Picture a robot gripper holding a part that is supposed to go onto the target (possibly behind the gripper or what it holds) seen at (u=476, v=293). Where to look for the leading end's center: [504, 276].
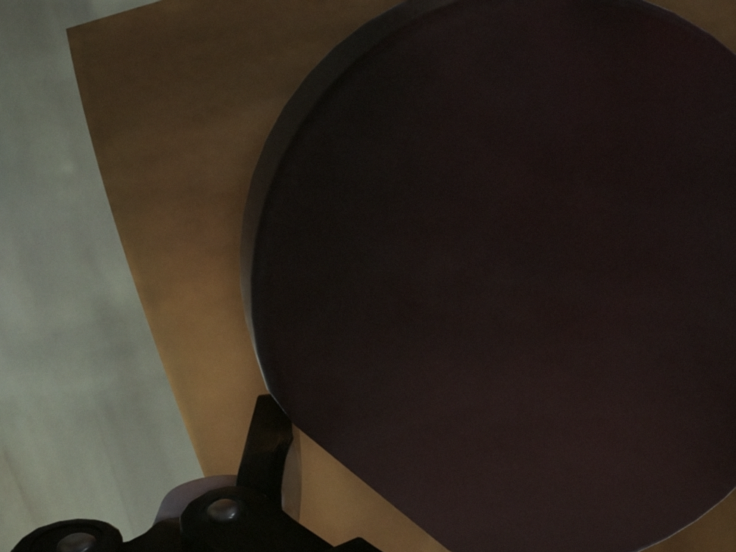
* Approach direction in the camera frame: [-0.11, -0.21, 0.97]
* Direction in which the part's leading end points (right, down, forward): [-0.03, -0.30, 0.95]
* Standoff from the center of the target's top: 33 mm
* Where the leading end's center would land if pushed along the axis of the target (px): [459, 247]
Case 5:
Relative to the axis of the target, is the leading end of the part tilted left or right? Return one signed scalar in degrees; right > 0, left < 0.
5
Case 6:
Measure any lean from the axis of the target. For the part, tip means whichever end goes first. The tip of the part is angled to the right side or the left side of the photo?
It is angled to the right side.
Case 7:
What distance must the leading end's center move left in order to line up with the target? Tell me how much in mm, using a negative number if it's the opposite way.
-4
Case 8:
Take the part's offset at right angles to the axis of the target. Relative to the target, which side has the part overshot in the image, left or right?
Left
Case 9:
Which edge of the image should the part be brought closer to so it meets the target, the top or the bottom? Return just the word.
bottom
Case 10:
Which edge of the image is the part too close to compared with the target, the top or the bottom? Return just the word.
top
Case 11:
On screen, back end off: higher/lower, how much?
Lower, 5°
